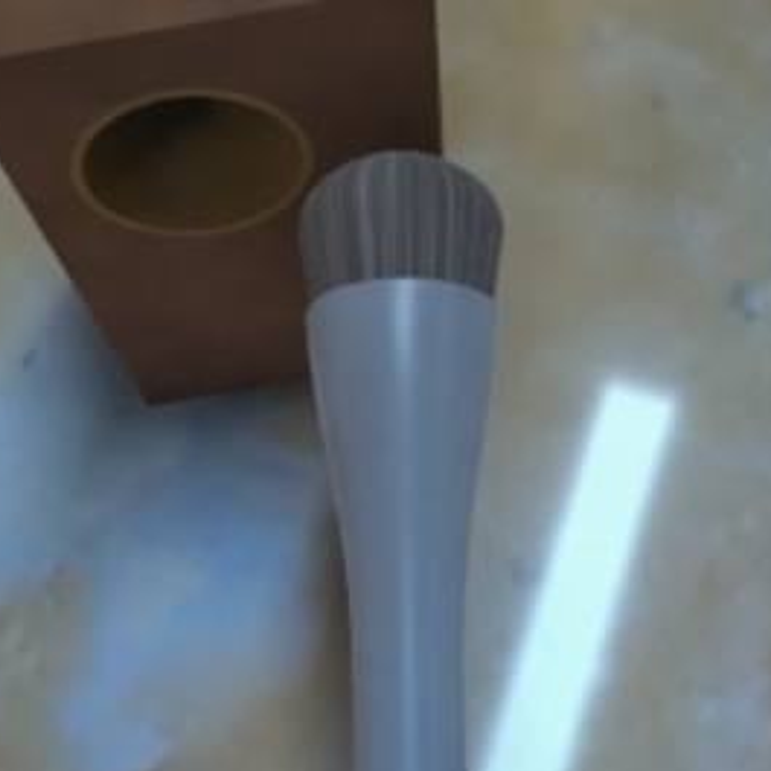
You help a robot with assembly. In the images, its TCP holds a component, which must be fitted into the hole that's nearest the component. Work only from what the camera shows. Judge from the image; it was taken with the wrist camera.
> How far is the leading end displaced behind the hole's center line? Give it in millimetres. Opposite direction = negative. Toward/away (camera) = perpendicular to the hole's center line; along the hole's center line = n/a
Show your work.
Leading end at (400, 166), hole at (194, 168)
Gap along the axis ≈ 5.5 mm
Pushed straight in, it lands at (390, 114)
Its miss has a component of 27.9 px toward the viewer
Scale that way ≈ 8.37 px/mm
Offset = 27.9 / 8.37 = 3.3 mm
=> -3.3
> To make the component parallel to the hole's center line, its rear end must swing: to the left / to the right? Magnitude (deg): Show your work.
Leading end at (400, 166)
30 mm back along its center line: (406, 516)
If it were straight, that would be at (463, 489)
The difference has a component of 54.8 px to the left
At about 12.94 px/mm, that's 54.8 / 12.94 = 4.2 mm
Its rear end leans asin(4.2 / 30) = 8° that way, so its leading end points to the right
=> 8° right
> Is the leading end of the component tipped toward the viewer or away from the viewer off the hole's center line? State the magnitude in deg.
11° toward
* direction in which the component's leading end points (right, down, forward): [-0.02, -0.99, 0.16]
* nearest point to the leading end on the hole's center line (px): (200, 220)
